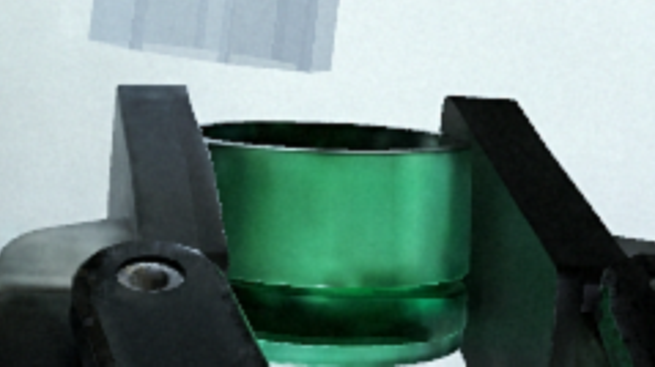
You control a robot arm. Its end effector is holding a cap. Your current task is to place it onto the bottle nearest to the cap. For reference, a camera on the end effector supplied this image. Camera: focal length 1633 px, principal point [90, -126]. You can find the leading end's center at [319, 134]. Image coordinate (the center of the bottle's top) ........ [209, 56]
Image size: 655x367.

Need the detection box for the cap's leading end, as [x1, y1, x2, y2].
[169, 120, 473, 151]
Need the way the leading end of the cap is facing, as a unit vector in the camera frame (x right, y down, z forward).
[0.03, -1.00, 0.06]
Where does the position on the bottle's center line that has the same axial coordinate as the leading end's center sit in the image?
[201, 115]
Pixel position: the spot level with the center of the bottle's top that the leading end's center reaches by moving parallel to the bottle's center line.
[327, 73]
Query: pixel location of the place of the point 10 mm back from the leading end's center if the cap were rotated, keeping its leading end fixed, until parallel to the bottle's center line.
[307, 233]
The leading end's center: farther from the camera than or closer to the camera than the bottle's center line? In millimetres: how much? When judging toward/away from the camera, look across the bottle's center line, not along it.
Unclear from this view: somewhere between 13.0 mm closer and 8.0 mm farther. A closer look or another angle would help.
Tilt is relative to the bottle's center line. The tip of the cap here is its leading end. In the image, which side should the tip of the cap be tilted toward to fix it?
Right
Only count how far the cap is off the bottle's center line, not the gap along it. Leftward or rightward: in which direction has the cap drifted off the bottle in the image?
Rightward
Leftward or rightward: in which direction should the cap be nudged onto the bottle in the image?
Leftward
